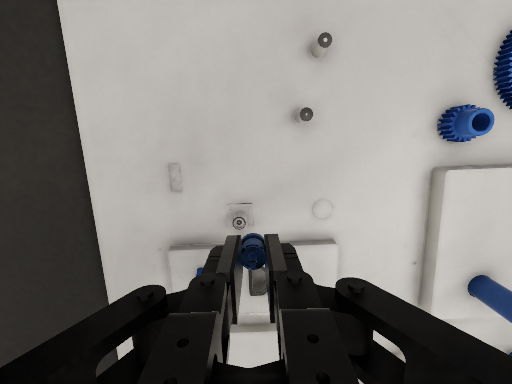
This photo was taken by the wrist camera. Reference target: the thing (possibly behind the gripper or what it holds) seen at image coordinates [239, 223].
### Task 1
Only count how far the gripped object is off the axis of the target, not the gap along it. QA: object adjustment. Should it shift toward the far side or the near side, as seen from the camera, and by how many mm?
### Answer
Near side, 3.1 mm
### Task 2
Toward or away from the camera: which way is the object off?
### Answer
Away from the camera
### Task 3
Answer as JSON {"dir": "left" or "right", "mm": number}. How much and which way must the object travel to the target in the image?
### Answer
{"dir": "left", "mm": 9.3}
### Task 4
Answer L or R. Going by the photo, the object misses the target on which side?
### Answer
R
